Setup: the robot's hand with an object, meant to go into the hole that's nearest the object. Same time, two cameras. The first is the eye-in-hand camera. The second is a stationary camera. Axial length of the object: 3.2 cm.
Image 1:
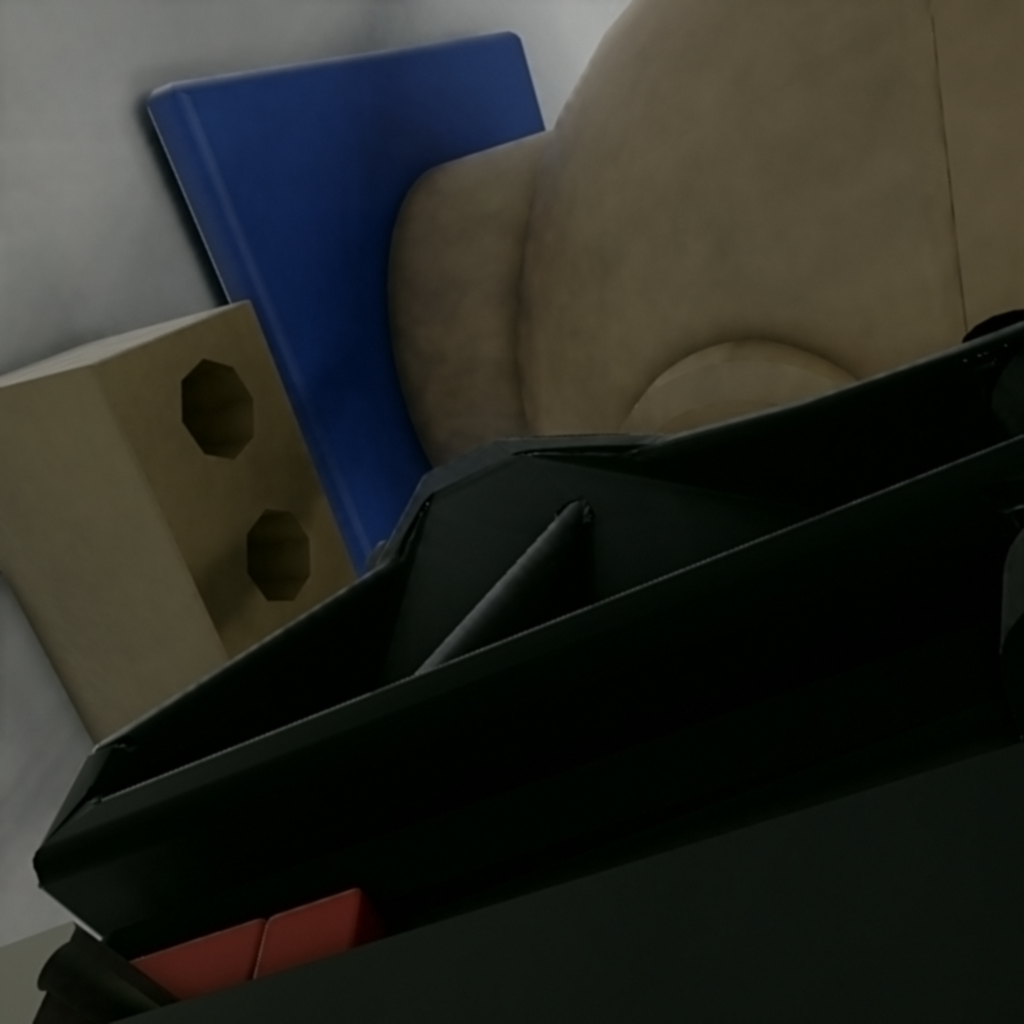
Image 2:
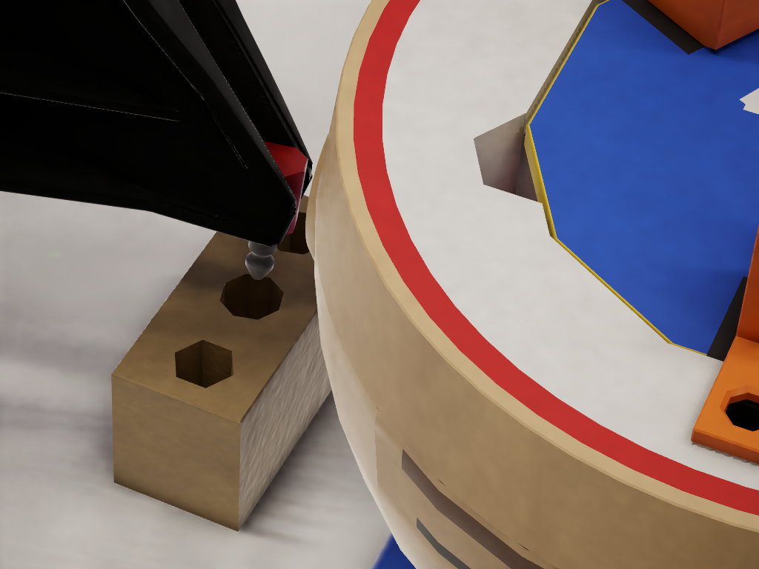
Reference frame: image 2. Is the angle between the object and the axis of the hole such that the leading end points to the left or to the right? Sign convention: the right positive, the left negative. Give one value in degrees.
-7

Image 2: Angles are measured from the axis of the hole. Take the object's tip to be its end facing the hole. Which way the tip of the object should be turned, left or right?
It should be turned to the right.

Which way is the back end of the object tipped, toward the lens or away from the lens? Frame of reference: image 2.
Away from the lens

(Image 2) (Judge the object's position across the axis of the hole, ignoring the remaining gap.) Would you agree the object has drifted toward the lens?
Yes

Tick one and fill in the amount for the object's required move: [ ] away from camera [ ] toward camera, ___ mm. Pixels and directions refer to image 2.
Away from camera, 6 mm
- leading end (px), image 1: (369, 567)
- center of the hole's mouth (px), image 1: (279, 555)
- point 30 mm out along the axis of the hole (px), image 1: (456, 537)
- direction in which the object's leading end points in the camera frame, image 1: [-0.83, 0.27, 0.48]
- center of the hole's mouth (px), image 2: (251, 296)
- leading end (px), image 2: (257, 277)
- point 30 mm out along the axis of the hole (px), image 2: (254, 196)
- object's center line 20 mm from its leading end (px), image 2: (270, 202)
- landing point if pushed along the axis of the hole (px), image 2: (256, 316)
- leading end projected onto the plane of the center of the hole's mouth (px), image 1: (305, 573)

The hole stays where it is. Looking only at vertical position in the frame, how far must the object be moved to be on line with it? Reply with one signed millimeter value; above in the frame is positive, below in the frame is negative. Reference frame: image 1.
+3 mm

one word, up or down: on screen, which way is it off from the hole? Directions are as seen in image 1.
down

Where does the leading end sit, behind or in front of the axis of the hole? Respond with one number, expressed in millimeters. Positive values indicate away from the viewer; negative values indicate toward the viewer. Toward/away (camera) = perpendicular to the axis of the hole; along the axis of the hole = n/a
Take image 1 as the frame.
5
